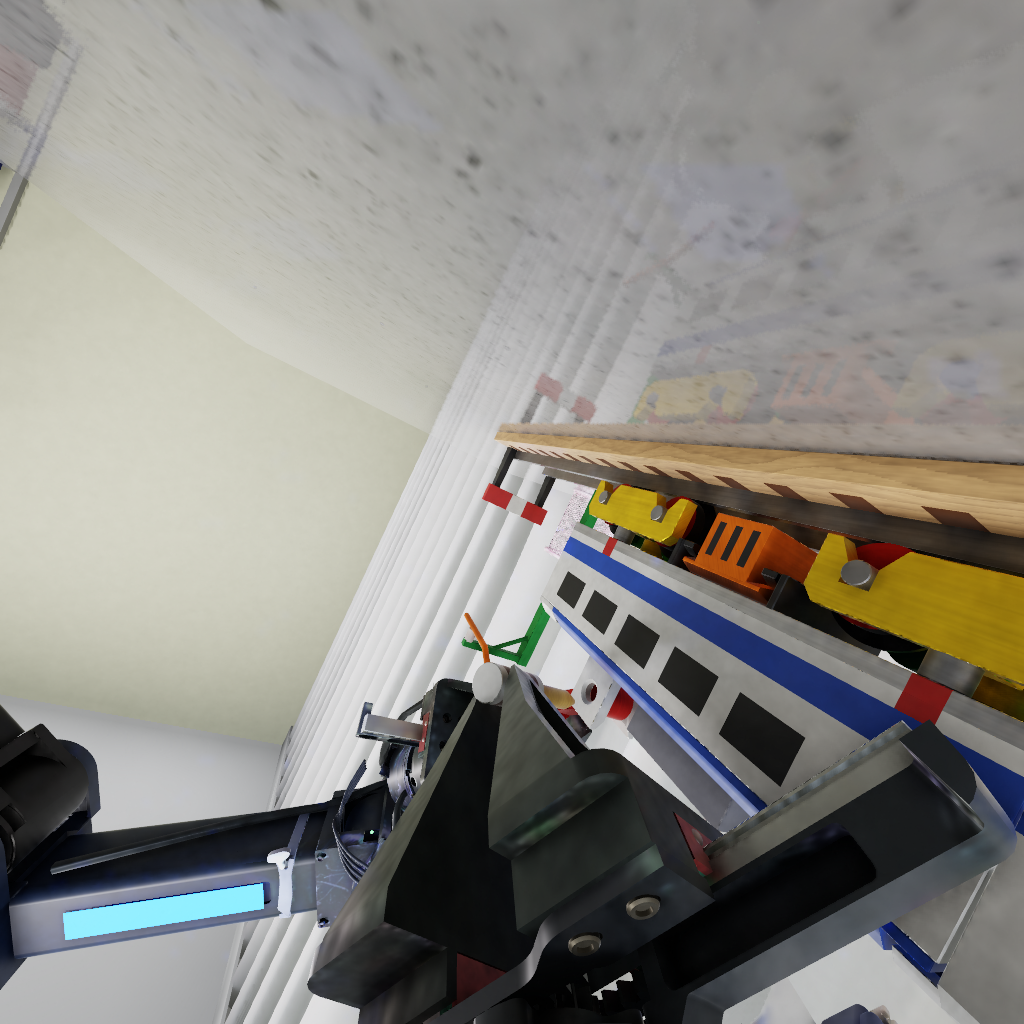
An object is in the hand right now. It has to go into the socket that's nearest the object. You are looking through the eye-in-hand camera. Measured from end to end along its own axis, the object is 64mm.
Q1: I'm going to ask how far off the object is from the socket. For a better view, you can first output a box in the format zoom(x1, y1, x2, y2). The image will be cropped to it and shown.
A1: zoom(510, 660, 610, 760)
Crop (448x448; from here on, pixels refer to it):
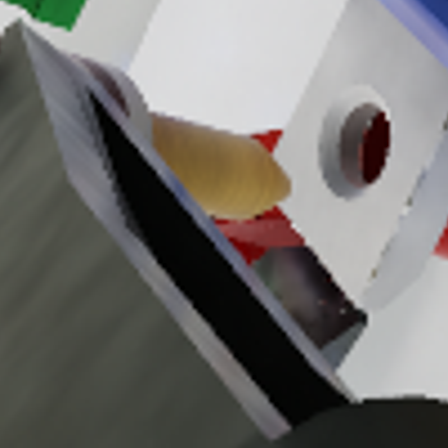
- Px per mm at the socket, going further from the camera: 6.2

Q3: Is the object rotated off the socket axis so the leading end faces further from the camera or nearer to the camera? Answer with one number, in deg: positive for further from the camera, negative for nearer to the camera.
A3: 23

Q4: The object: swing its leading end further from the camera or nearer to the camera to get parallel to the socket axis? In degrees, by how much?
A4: 23 degrees nearer
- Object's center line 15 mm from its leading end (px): [203, 169]

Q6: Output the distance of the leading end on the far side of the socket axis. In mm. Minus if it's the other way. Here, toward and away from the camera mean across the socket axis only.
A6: -0.6
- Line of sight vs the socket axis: 50 degrees
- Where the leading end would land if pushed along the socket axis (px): [344, 206]
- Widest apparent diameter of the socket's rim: 101 px
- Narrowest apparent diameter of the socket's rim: 62 px
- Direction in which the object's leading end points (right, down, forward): [0.58, 0.42, 0.70]
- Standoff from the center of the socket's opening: 9.0 mm
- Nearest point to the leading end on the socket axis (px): [288, 121]
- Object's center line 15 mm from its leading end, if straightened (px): [161, 150]
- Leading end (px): [277, 186]
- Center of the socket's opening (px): [354, 142]
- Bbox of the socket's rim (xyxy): [323, 93, 386, 193]
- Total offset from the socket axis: 6.4 mm
